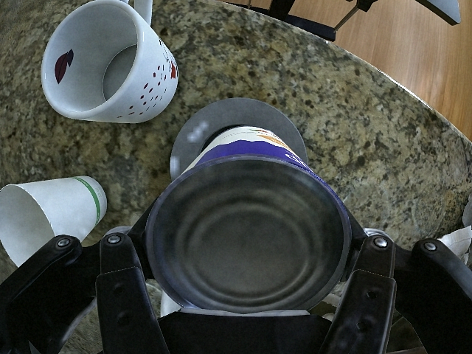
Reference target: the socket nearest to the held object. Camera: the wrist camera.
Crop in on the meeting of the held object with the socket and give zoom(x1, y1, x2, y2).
zoom(120, 50, 380, 310)
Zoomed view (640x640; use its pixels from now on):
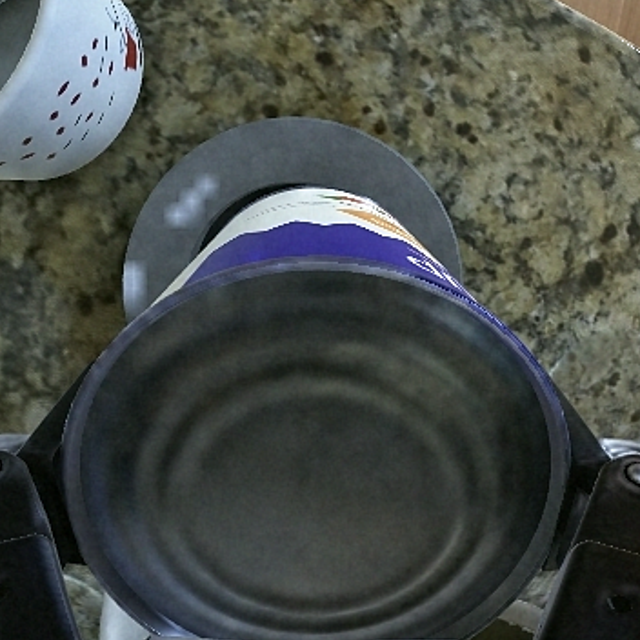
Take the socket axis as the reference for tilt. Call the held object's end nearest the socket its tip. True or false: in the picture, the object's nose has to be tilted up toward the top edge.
False
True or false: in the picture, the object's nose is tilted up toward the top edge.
True
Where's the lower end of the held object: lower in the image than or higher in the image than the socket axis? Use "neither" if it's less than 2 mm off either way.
neither
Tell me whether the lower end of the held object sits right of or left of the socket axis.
right
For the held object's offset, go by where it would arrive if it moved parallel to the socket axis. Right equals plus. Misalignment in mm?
5.1 mm
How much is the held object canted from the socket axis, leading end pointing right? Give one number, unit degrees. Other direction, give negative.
+4
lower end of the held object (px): [313, 304]
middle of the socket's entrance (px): [294, 292]
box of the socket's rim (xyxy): [185, 181, 403, 397]
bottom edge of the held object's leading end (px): [312, 411]
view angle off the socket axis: 9°
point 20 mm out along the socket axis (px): [297, 302]
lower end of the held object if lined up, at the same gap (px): [297, 305]
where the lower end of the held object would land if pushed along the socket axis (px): [308, 291]
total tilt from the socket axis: 7°
